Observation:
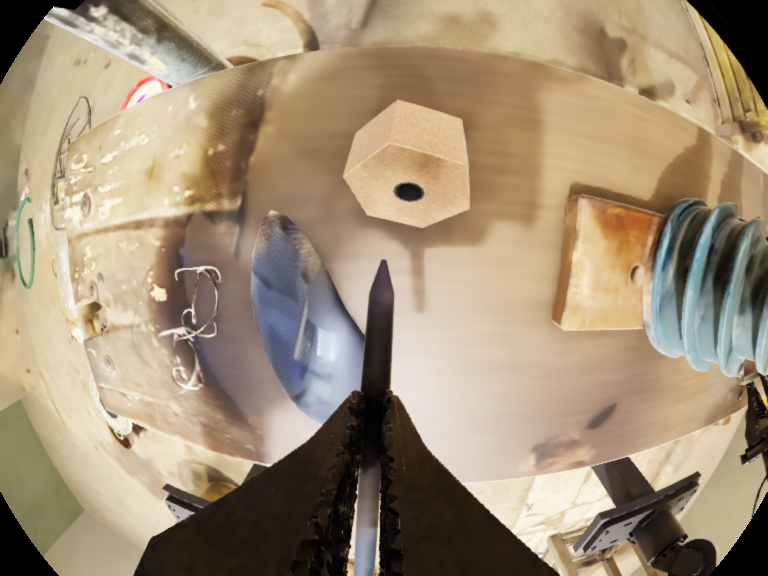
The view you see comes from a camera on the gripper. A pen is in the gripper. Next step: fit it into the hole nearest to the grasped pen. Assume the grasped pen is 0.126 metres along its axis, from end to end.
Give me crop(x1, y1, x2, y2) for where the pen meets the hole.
crop(280, 100, 530, 350)
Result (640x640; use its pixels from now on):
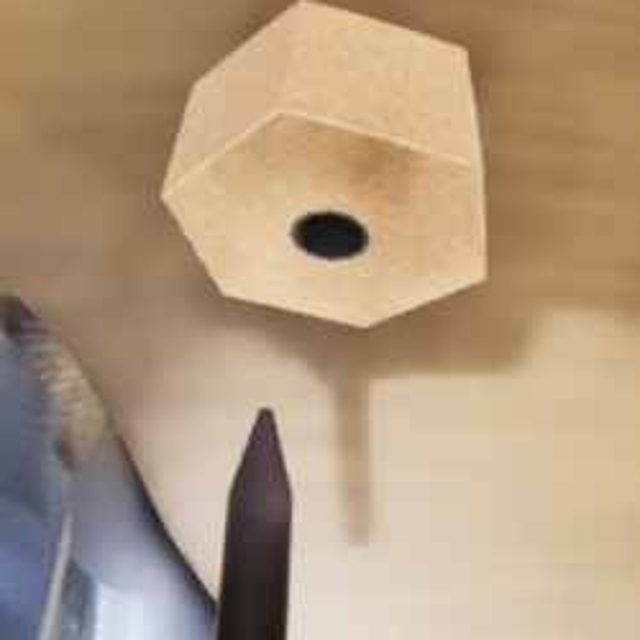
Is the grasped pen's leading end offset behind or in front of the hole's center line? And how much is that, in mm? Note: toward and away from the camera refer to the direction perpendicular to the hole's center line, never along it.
0.3 mm behind
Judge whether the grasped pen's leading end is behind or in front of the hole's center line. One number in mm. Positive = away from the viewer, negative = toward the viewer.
0.3
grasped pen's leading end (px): [266, 410]
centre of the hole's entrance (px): [329, 236]
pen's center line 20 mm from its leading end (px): [256, 549]
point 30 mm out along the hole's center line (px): [310, 399]
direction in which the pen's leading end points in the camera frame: [0.06, -0.95, 0.30]
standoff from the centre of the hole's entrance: 32.5 mm
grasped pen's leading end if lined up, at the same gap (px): [308, 415]
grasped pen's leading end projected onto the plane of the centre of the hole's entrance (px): [292, 232]
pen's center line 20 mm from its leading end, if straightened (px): [245, 545]
